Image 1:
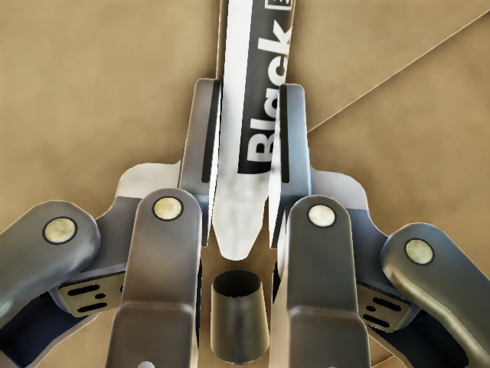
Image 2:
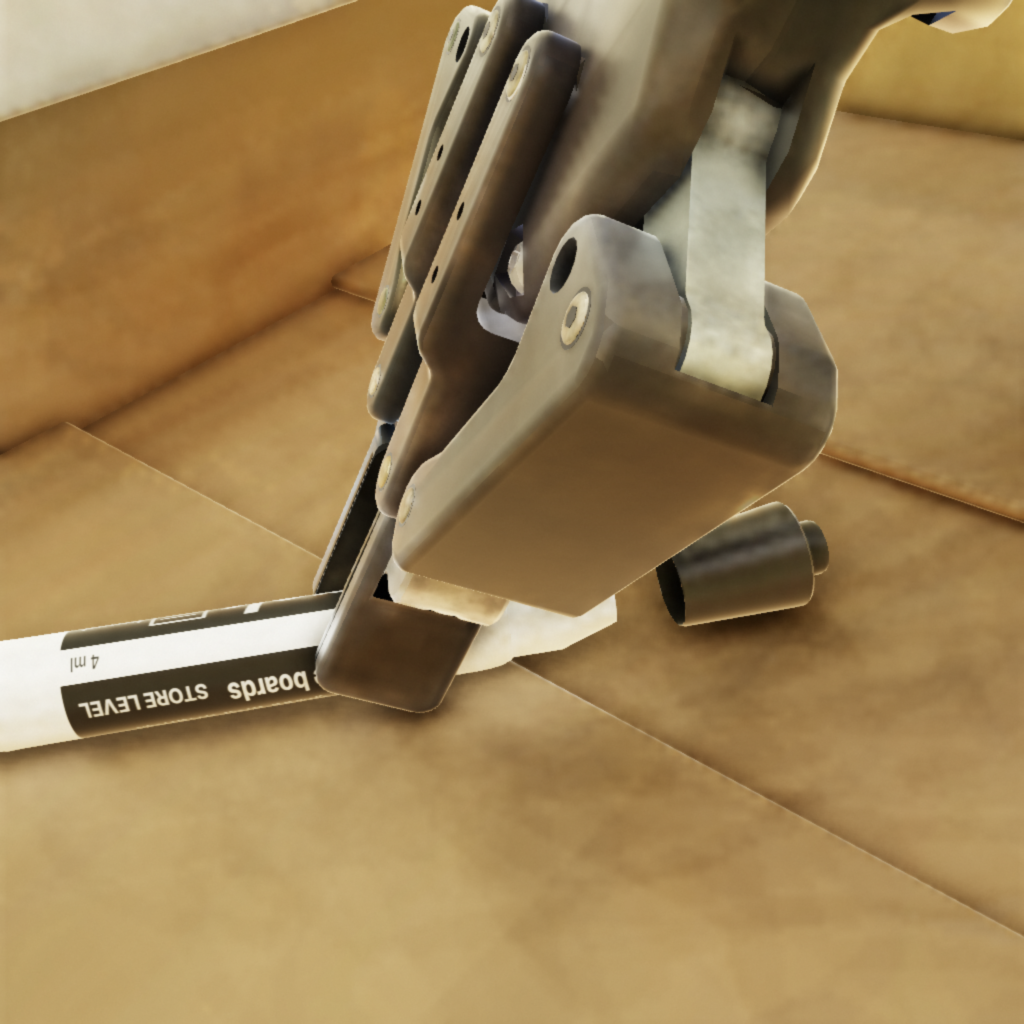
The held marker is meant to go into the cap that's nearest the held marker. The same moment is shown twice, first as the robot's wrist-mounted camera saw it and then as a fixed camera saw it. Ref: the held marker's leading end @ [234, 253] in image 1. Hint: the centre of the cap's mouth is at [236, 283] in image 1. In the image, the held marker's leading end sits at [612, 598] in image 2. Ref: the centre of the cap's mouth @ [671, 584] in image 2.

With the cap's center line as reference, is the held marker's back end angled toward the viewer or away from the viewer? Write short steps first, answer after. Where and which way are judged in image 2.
If it were straight, the held marker would be seen about 78° from end-on
It's seen about 83° from end-on
Its back end leans 83 - 78 = 5° away from the viewer, so its leading end points toward the viewer
Answer: away

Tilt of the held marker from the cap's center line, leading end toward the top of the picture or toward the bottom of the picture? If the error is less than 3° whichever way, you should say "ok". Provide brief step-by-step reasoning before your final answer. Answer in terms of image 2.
Leading end at [612, 598]
50 mm back along its center line: [325, 644]
If it were straight, that would be at [329, 673]
The difference has a component of 28.8 px toward the top of the picture
At about 5.92 px/mm, that's 28.8 / 5.92 = 4.9 mm
Its back end leans asin(4.9 / 50) = 6° that way, so its leading end points toward the bottom of the picture
Answer: down
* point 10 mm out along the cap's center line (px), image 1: [235, 255]
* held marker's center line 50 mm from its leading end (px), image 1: [250, 83]
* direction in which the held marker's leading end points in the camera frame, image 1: [-0.09, 0.92, 0.38]
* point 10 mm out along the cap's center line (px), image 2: [617, 598]
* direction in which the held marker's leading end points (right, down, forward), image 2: [0.99, -0.15, 0.05]
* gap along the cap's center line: 10.9 mm
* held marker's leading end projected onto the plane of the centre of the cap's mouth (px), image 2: [671, 583]
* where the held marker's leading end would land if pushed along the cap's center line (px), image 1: [236, 284]

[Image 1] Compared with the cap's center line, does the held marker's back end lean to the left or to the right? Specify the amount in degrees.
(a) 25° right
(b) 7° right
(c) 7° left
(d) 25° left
b

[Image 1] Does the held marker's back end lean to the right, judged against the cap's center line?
yes
